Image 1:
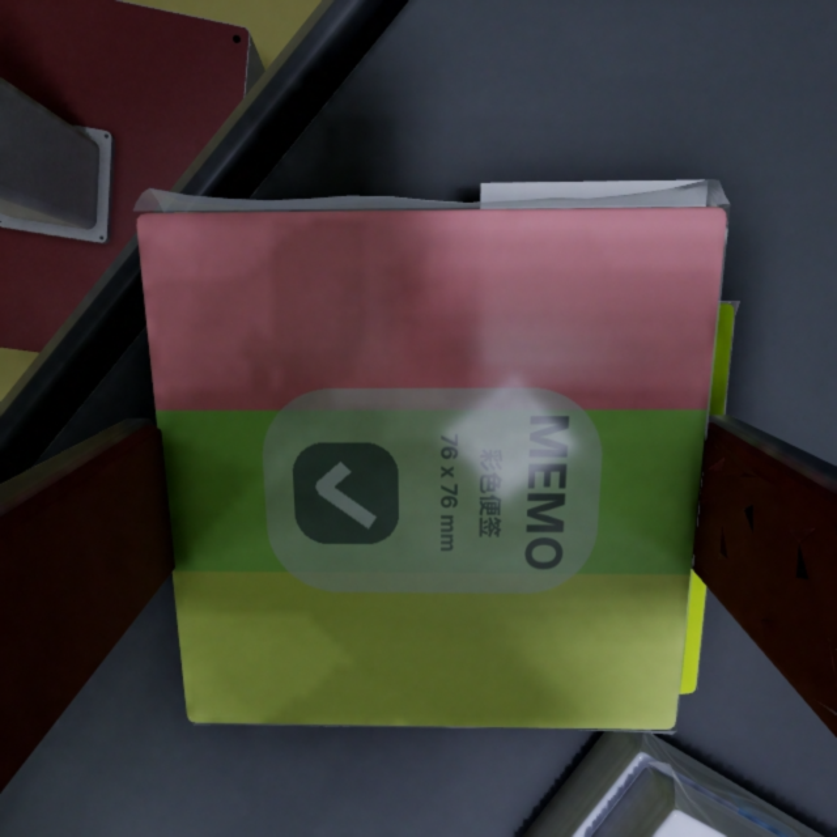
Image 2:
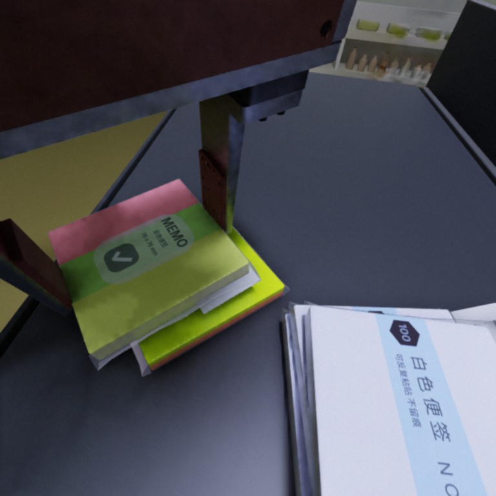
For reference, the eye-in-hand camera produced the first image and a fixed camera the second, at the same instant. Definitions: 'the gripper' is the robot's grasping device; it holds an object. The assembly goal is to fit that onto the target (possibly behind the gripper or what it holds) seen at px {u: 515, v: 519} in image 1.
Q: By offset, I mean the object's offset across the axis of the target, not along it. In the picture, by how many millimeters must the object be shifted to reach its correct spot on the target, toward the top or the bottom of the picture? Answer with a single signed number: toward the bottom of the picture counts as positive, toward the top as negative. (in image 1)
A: +10.2 mm
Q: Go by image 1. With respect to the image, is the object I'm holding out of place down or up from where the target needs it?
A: up
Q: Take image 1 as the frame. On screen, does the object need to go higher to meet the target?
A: No
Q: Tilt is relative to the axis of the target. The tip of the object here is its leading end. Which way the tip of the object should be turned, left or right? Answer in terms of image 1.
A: It should be turned to the left.
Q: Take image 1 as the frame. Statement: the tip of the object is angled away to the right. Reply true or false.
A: true
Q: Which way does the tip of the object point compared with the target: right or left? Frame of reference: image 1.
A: Right
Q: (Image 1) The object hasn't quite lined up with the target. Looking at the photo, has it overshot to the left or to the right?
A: It has overshot to the left.
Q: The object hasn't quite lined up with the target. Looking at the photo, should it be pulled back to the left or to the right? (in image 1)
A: It should be pulled back to the right.
